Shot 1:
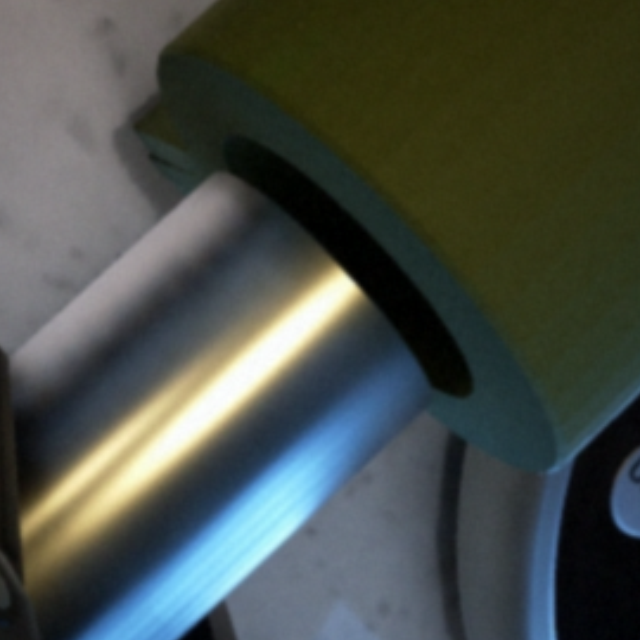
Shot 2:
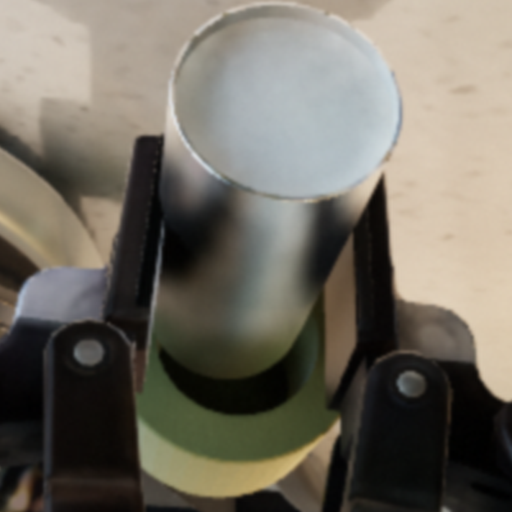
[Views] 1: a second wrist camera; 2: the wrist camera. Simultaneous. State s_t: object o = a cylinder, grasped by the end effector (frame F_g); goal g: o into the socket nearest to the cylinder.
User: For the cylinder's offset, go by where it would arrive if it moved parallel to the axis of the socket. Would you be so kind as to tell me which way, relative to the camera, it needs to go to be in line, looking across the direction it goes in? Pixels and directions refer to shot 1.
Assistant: Toward the camera
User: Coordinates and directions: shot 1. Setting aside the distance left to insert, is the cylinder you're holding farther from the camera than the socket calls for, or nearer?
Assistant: Farther
